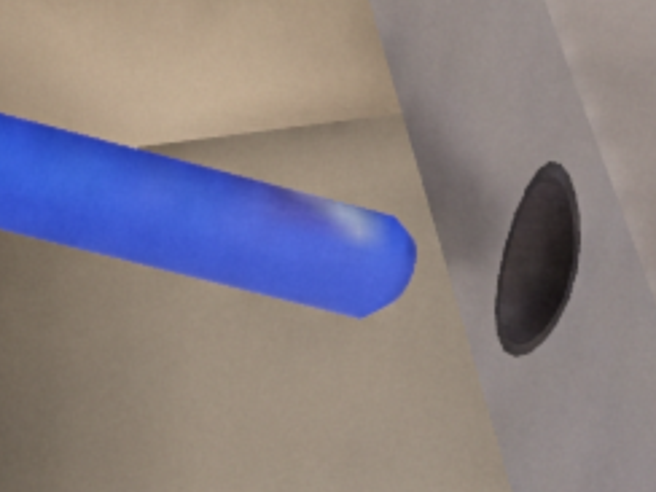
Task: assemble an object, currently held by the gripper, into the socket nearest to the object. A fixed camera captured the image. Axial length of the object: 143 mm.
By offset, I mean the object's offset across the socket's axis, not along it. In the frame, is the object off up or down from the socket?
down
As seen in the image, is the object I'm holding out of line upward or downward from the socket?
downward
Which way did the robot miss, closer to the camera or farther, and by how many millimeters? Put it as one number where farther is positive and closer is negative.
-3.8 mm
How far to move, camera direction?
3.8 mm away from the camera.
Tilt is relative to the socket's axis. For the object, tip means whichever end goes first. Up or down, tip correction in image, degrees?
Up 7°
